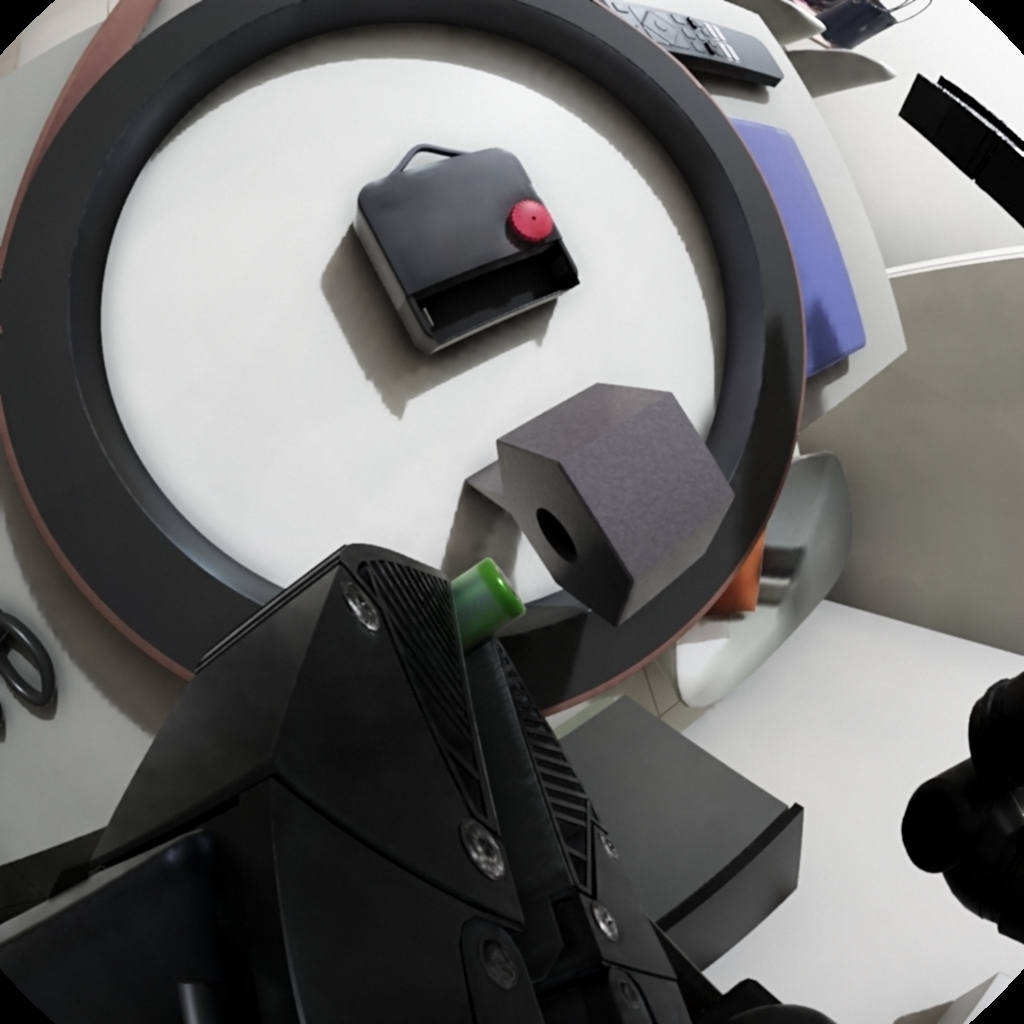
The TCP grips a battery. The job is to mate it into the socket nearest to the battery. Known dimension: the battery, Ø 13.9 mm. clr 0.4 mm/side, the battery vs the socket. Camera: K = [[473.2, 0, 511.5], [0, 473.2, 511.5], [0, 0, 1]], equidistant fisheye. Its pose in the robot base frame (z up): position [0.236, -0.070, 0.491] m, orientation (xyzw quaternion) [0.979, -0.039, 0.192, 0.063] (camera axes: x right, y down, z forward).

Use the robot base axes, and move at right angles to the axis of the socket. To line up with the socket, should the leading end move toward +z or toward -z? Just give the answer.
-z

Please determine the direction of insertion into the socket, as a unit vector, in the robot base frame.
[0.90, 0.44, 0.00]

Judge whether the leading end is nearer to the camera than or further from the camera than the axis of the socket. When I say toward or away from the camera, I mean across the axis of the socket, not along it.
Nearer

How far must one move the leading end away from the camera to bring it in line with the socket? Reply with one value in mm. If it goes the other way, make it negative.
3.1

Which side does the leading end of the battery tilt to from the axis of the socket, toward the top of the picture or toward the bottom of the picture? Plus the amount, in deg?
0°

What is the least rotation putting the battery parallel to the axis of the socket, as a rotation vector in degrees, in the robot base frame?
[-6, 12, -6]

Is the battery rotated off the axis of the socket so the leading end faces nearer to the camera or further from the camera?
Nearer

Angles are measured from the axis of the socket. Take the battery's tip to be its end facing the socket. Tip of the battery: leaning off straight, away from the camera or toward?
Toward

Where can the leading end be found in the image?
(509,583)

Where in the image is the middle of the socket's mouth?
(556,536)

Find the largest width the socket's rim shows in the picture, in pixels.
66 px

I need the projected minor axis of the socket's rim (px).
21 px

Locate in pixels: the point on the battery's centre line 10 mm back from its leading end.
(469,609)

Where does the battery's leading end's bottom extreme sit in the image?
(528,610)

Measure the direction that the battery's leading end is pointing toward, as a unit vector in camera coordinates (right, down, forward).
[0.82, -0.57, 0.03]

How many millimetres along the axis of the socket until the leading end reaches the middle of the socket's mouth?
15.3 mm

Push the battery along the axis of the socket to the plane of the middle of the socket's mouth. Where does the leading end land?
(566,543)

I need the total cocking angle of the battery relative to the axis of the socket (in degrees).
14°
